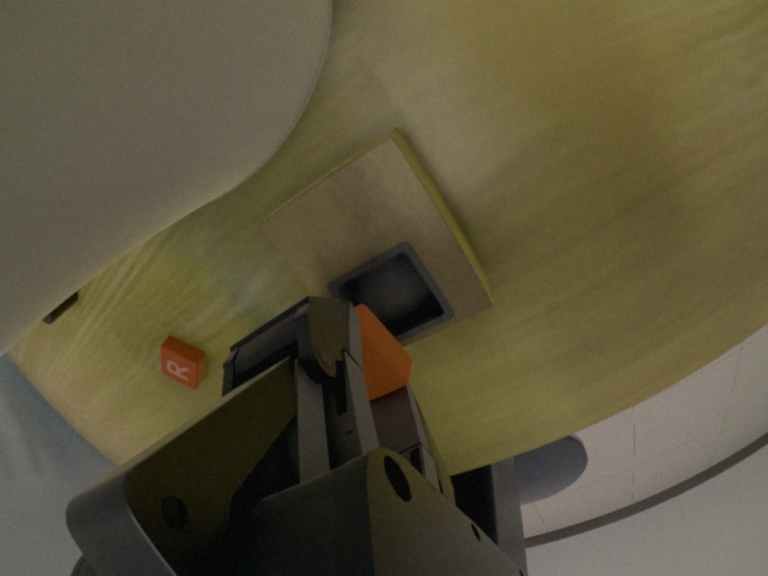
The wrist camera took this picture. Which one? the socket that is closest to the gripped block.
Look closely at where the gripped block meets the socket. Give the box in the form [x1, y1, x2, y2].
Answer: [230, 180, 470, 420]
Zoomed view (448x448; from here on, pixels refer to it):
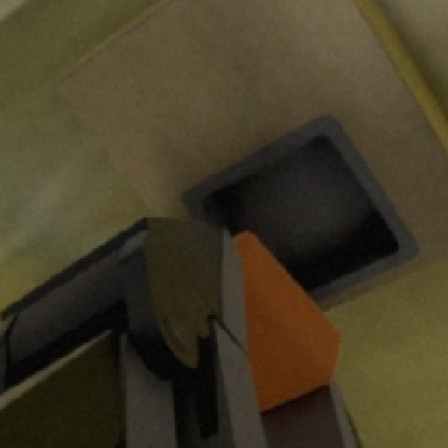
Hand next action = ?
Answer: Swing the gripped block's tail end 6° right, pivoting on its leading end. Turn it 7° clockwise, as seen from its tail end. Move the gripped block 8.2 mm right and 11.2 mm toward the camera. Then push it straight in.
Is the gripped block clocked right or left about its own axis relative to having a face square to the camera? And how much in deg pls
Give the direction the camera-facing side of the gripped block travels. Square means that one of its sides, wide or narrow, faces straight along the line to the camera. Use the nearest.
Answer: Right, 31°
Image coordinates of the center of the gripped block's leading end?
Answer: (243, 313)
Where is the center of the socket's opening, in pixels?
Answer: (300, 225)
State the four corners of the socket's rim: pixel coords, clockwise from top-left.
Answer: (196, 201), (325, 130), (403, 249), (279, 305)
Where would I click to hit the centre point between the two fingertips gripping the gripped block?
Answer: (226, 346)
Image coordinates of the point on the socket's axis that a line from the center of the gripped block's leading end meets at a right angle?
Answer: (291, 280)
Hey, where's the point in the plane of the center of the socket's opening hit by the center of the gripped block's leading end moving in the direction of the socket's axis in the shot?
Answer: (257, 258)
